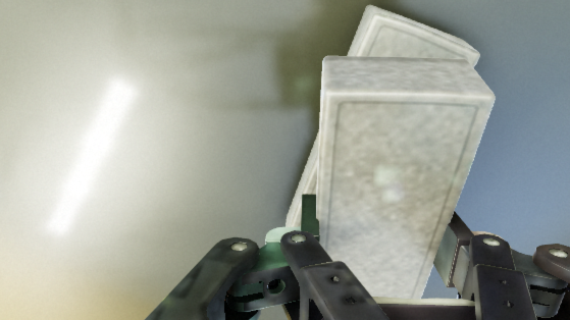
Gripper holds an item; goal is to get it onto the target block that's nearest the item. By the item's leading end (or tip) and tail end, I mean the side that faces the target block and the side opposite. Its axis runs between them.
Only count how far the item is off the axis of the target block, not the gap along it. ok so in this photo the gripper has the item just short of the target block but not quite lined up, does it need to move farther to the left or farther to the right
farther to the right
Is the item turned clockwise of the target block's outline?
No.
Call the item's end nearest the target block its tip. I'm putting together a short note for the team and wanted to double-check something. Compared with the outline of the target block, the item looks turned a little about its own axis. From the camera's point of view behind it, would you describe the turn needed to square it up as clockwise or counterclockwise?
Clockwise
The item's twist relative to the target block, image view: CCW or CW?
CCW
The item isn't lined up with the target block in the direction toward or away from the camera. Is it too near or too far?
Too far
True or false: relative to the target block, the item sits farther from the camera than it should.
True
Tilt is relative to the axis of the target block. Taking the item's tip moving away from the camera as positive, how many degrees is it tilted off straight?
-7°
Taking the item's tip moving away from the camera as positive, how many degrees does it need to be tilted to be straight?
7°
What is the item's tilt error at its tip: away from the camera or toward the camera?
The tip is off by 7° toward the camera.
